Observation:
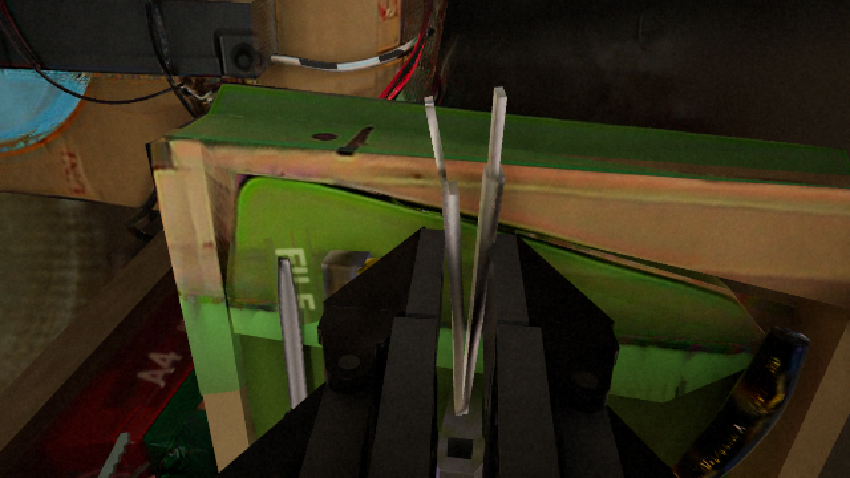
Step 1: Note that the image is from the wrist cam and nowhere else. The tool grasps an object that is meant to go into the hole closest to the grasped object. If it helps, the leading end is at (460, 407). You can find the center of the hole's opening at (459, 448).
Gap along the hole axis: 19 mm
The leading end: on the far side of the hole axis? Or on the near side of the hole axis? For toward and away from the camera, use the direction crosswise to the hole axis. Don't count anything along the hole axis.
Near side
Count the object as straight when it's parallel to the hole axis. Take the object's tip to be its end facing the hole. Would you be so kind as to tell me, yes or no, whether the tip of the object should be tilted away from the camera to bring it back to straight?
No
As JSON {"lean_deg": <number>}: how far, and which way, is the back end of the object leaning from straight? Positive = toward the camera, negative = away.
{"lean_deg": 8}
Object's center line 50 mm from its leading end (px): (466, 281)
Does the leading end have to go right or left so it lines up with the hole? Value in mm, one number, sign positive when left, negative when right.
0
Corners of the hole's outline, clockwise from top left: (447, 436), (473, 439), (471, 459), (444, 456)
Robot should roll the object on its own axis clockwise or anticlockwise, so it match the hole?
clockwise
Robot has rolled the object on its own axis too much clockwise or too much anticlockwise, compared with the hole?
anticlockwise
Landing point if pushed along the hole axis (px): (459, 451)
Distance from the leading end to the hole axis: 2 mm
